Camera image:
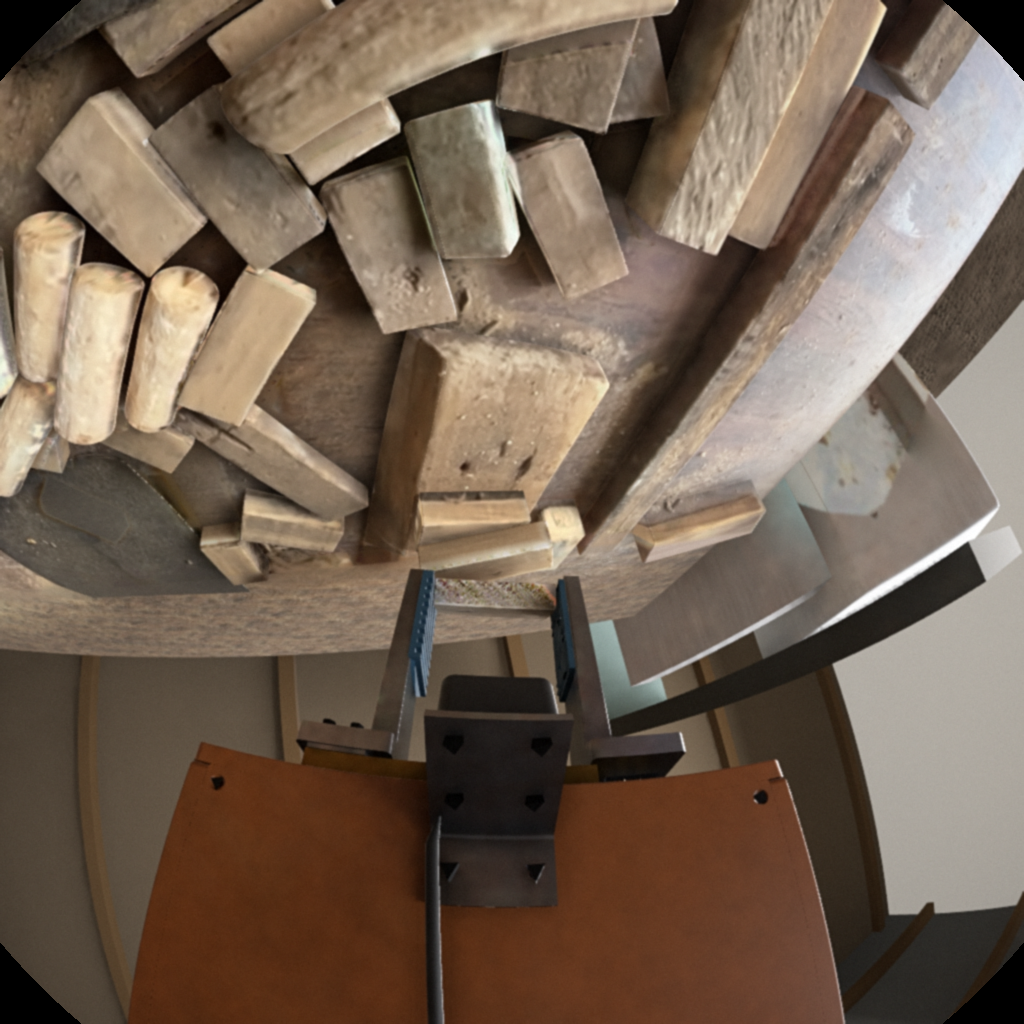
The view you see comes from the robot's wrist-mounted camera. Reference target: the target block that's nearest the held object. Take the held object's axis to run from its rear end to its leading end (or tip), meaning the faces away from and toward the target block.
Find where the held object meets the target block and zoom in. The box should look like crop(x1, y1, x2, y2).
crop(380, 460, 620, 700)
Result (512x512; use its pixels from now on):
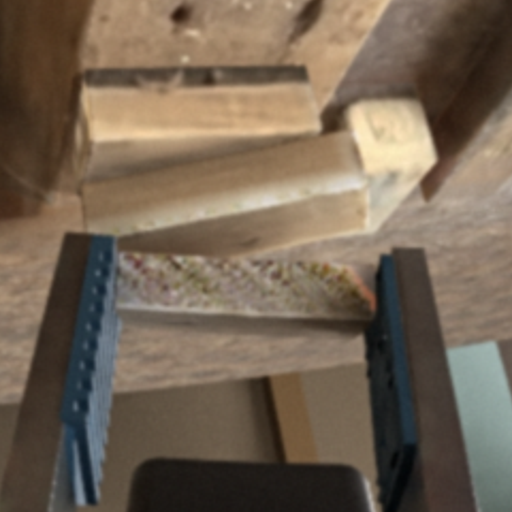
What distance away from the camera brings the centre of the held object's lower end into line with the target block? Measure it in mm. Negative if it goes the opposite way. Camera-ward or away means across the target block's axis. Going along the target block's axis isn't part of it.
1.0
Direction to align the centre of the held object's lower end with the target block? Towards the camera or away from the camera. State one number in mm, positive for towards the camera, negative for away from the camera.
-1.0
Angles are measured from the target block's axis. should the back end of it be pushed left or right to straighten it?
right
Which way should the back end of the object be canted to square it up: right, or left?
It should be canted right.
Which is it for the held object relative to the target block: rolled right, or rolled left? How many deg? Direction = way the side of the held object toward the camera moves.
right, 7 deg
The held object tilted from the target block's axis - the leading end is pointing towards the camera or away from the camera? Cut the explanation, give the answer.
towards
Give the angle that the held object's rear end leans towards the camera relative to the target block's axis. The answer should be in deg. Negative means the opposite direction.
-9
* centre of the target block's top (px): (234,237)
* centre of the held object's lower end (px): (241,271)
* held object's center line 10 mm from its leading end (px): (239,323)
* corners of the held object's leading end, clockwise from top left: (110,249), (375,263), (359,289), (124,276)
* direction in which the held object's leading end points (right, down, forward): [0.04, -0.93, 0.37]
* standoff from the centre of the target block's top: 7.5 mm
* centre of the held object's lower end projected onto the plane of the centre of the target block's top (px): (234,235)
